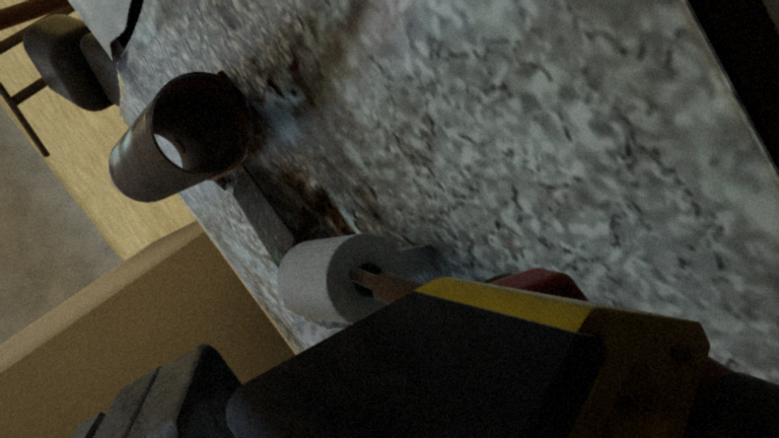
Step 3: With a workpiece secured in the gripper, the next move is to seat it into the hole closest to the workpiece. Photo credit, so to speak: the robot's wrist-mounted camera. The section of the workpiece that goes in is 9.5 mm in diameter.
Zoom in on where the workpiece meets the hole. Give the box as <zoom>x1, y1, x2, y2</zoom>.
<zoom>300, 190, 420, 310</zoom>
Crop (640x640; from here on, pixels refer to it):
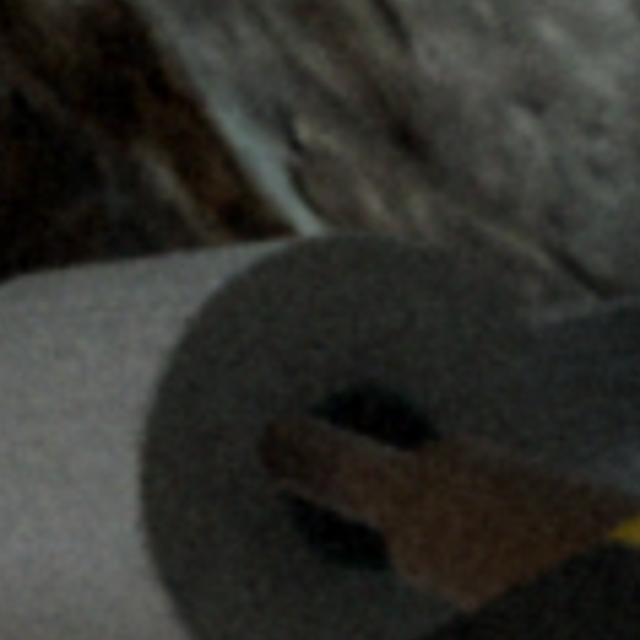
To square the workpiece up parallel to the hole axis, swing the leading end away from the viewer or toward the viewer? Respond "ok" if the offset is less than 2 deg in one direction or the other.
Toward
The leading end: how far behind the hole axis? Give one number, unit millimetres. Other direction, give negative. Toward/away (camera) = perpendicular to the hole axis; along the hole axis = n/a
-8.8
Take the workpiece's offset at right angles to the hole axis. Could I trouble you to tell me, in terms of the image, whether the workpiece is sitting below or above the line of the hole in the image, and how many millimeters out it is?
Above, 2.8 mm
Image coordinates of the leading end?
(255, 436)
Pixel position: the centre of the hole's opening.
(367, 477)
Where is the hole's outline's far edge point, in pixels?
(441, 477)
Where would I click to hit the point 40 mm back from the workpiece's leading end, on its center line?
(515, 539)
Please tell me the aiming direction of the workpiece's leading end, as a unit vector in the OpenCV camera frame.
[-0.43, -0.07, 0.90]
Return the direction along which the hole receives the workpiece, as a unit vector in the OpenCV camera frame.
[-0.48, 0.08, 0.87]
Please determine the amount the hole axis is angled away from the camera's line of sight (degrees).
27 deg
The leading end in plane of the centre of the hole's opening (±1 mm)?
Yes
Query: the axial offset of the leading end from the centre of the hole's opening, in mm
0.7 mm
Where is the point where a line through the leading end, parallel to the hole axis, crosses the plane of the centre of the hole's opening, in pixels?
(250, 436)
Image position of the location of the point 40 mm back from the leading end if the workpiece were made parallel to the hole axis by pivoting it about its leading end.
(551, 432)
